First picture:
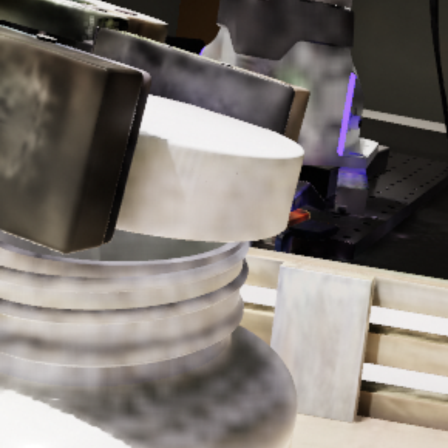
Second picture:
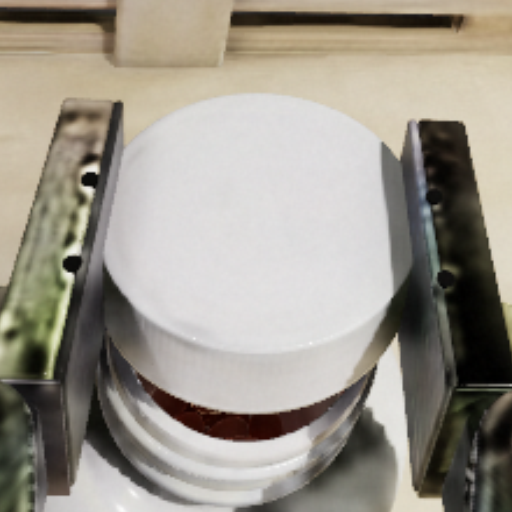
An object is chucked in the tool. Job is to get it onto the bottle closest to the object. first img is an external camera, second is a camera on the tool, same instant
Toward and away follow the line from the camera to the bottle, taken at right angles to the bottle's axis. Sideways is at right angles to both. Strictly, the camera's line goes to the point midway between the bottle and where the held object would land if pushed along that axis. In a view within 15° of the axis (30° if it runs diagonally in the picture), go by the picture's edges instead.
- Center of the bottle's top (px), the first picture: (121, 227)
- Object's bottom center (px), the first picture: (145, 194)
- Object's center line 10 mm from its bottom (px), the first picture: (163, 126)
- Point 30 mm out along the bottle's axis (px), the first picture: (139, 18)
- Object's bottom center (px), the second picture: (256, 264)
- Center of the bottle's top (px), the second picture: (246, 312)
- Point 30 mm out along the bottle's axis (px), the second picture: (282, 176)
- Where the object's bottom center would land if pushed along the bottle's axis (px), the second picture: (250, 286)
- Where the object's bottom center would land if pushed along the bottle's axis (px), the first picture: (142, 232)
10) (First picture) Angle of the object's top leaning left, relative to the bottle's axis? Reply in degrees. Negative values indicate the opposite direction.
-8
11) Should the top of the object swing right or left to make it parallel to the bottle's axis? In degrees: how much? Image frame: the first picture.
Left, 8°
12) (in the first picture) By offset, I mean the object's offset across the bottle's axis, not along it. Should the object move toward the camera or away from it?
away
